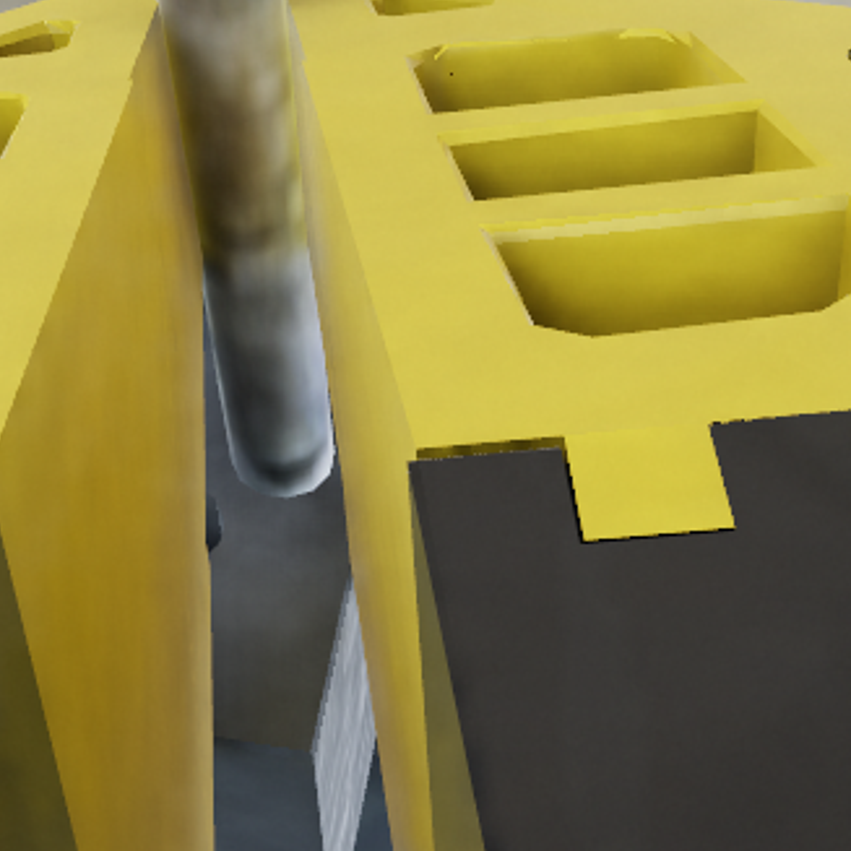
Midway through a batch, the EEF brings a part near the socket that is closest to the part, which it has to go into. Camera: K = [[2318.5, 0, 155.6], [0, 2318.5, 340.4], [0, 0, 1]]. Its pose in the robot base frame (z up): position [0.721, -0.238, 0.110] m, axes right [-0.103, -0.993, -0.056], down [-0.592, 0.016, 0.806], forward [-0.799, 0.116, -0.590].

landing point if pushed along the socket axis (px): [291, 538]
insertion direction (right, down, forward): [0.10, 0.59, 0.80]
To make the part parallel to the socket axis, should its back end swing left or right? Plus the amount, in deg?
1 degree right
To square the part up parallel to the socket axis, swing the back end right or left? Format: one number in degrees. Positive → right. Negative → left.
1
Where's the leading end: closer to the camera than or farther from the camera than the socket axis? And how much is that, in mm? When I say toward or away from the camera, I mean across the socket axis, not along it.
2.4 mm closer
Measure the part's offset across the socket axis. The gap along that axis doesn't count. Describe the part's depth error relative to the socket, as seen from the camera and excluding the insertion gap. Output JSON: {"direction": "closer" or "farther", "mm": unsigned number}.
{"direction": "closer", "mm": 2.4}
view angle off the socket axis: 32 degrees
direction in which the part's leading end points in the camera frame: [0.12, 0.59, 0.80]
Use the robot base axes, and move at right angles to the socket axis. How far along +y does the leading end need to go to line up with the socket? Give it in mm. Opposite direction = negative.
7.7
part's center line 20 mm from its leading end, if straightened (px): [260, 248]
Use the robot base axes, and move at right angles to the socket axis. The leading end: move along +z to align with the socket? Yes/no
no
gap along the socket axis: 9.4 mm
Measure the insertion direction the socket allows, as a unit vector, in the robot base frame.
[-1.00, 0.00, 0.00]
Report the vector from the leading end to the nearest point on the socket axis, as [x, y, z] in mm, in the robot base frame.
[0.0, 7.7, -1.1]
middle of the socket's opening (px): [171, 524]
